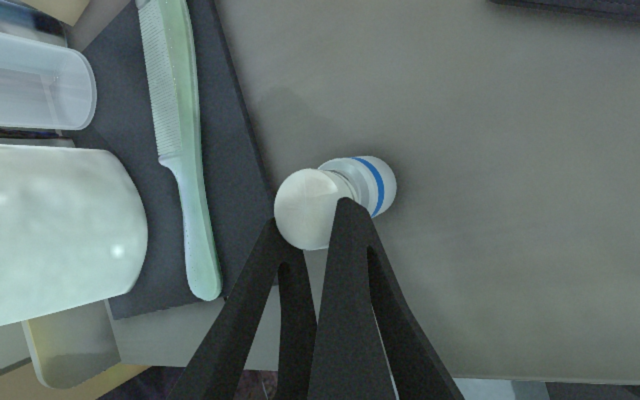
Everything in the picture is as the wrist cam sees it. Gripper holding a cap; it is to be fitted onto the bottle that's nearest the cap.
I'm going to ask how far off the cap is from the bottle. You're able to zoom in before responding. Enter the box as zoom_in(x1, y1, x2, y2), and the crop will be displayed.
zoom_in(250, 100, 400, 250)
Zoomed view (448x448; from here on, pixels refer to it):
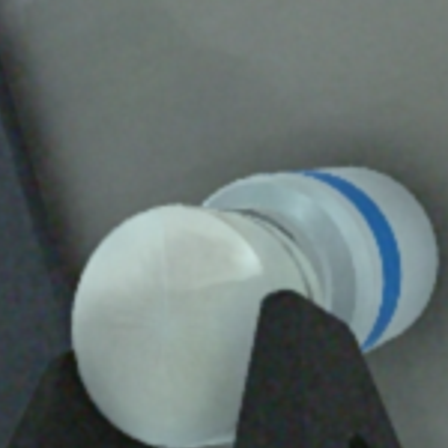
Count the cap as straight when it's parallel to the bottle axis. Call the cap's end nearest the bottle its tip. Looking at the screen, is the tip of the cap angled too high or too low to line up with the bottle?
Too low
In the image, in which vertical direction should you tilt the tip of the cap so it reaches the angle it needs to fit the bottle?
Up
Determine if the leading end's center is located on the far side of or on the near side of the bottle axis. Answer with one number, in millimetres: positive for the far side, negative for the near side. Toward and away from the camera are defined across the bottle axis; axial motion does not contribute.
-1.1
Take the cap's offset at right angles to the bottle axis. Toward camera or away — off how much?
1.1 mm toward the camera.
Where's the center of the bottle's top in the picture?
(238, 290)
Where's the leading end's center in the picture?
(220, 327)
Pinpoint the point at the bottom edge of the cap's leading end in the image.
(245, 440)
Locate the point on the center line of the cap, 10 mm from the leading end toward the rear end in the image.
(176, 326)
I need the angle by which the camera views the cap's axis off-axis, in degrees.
29
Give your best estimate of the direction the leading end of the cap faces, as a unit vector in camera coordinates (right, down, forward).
[0.50, 0.03, 0.87]
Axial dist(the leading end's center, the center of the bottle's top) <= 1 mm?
No
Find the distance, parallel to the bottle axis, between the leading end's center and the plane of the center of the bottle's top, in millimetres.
8.6 mm
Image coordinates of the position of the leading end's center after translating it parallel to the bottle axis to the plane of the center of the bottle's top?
(253, 316)
